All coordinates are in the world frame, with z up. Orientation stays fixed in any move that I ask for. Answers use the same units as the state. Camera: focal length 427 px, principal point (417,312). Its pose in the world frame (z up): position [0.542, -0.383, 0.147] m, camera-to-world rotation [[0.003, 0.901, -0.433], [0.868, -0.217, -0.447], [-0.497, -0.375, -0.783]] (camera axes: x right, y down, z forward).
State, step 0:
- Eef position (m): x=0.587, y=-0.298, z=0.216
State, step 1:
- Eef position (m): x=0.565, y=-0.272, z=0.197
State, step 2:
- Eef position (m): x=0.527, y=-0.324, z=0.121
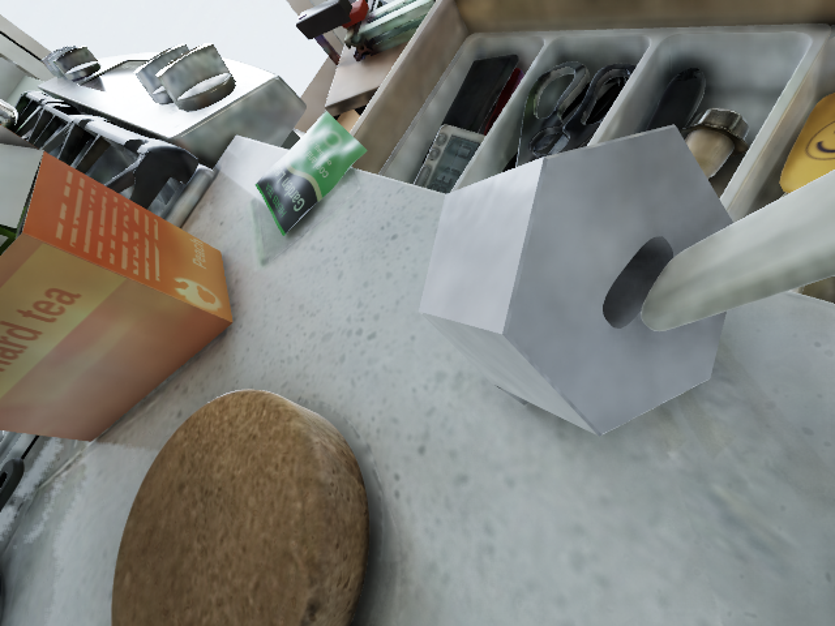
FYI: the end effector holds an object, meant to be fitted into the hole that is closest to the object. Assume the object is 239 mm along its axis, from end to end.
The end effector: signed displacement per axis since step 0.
x=-0.060, y=-0.026, z=-0.095
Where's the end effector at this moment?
x=0.527, y=-0.324, z=0.121
